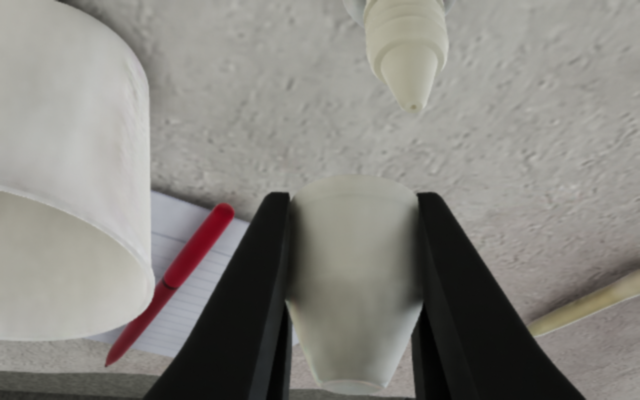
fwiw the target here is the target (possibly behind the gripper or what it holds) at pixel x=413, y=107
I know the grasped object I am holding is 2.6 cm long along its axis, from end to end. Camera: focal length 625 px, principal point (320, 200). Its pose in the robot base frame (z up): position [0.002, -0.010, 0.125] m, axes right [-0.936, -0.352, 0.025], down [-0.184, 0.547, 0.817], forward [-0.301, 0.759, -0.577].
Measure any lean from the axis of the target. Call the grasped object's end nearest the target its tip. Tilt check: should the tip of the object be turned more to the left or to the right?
left

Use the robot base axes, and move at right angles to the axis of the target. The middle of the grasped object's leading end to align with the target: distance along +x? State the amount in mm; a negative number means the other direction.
-7.3

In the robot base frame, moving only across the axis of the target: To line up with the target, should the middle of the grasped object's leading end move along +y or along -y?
-y

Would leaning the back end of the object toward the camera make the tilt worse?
No

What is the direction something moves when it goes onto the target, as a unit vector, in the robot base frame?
[0.00, 0.00, -1.00]

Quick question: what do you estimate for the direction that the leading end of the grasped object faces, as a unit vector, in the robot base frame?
[-0.05, -0.09, -0.99]

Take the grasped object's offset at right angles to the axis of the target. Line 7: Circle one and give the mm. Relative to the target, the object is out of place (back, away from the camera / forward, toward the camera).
Back, away from the camera, 3.4 mm

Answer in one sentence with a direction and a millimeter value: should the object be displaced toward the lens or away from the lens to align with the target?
It should be displaced 3.4 mm toward the lens.

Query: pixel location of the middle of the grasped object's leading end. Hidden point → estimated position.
(355, 209)

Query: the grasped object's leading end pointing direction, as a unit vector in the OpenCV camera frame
[0.05, -0.85, 0.52]

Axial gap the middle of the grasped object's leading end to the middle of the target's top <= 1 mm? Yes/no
No

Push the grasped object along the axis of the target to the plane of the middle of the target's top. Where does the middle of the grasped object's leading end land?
(350, 129)

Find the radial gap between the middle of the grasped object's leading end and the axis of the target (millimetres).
10.8

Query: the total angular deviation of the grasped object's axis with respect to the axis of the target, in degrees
6
